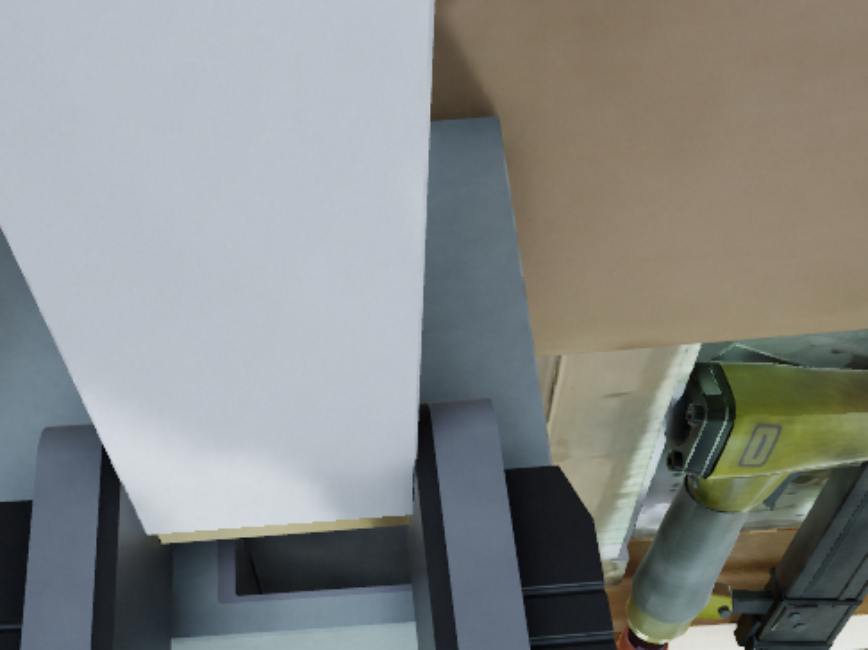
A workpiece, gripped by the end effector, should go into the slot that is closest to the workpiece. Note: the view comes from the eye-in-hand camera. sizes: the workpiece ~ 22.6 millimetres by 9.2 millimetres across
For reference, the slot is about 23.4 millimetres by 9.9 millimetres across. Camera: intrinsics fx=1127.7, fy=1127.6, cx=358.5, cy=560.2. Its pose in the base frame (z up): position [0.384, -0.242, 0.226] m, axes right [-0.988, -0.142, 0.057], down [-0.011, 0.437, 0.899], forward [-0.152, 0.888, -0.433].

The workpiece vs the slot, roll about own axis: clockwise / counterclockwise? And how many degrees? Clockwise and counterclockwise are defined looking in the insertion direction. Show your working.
Across its leading end, its midline runs from (159, 521) to (408, 502)
Matched to the slot, that would run from (159, 519) to (409, 503)
So it's rolled about 1° counterclockwise
So: Counterclockwise, 1°

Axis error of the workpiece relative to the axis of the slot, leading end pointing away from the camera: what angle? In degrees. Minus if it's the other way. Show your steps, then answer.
If it were straight, the workpiece would be seen about 29° from end-on
It's seen about 27° from end-on
Its rear end leans 29 - 27 = 2° towards the camera, so its leading end points away from the camera
So: 2

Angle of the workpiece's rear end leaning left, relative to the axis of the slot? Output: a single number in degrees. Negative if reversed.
0

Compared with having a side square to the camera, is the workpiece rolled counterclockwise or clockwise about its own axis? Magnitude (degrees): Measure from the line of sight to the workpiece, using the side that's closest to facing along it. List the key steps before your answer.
Across its leading end, its midline runs from (159, 521) to (408, 502)
Square to the camera, that would run from (160, 535) to (406, 488)
So it's rolled about 7° clockwise
So: Clockwise, 7°

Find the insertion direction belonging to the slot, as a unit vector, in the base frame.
[-0.18, 0.98, 0.00]

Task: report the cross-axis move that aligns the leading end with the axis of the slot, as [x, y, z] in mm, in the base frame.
[-5.9, -1.1, -0.7]

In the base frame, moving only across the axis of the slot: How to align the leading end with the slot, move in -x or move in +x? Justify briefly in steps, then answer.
Move right ≈ 6.1 mm, along [-0.98, -0.18, -0.09]
Move away from the camera ≈ 0.2 mm, along [0.09, 0.02, -1.00]
x: 6.1 × -0.98 + 0.2 × 0.09 = -6.0 mm
So: -x

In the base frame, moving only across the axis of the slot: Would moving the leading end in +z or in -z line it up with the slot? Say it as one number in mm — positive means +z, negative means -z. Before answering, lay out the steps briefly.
Move right ≈ 6.1 mm, along [-0.98, -0.18, -0.09]
Move away from the camera ≈ 0.2 mm, along [0.09, 0.02, -1.00]
z: 6.1 × -0.09 + 0.2 × -1.0 = -0.7 mm
So: -0.7

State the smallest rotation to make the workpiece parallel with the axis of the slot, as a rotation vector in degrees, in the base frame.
[2, 0, 1]
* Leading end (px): (284, 511)
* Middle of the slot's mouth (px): (354, 541)
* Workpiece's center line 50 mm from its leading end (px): (196, 67)
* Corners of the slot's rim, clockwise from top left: (234, 505), (468, 489), (479, 579), (235, 596)
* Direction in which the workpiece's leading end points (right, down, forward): [0.03, 0.40, 0.91]
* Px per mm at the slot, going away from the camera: 9.2
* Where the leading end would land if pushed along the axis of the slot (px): (292, 552)
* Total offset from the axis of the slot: 6.1 mm
